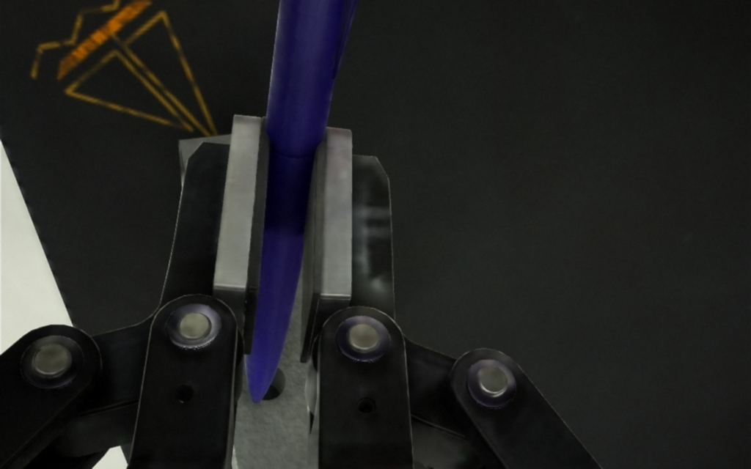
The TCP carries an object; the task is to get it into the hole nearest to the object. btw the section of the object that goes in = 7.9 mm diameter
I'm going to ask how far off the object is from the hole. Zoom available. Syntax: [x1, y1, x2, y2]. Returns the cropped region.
[190, 319, 340, 469]
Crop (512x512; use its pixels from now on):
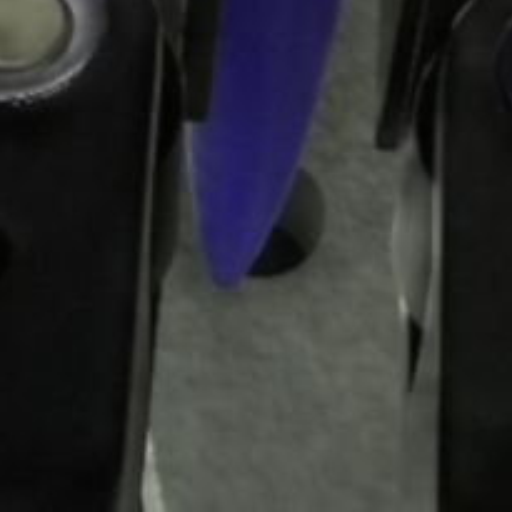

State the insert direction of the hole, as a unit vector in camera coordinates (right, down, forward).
[-0.17, 0.47, 0.87]

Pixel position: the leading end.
[226, 274]

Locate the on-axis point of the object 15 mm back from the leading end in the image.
[242, 164]

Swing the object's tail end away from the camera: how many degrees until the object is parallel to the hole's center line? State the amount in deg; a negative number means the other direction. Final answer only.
-14

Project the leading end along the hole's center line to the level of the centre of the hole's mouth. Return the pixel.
[224, 285]

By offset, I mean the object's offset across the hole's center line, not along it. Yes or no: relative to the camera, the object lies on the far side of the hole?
No

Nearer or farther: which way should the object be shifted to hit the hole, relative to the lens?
Farther

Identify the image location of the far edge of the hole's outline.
[271, 154]

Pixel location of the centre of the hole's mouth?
[261, 214]
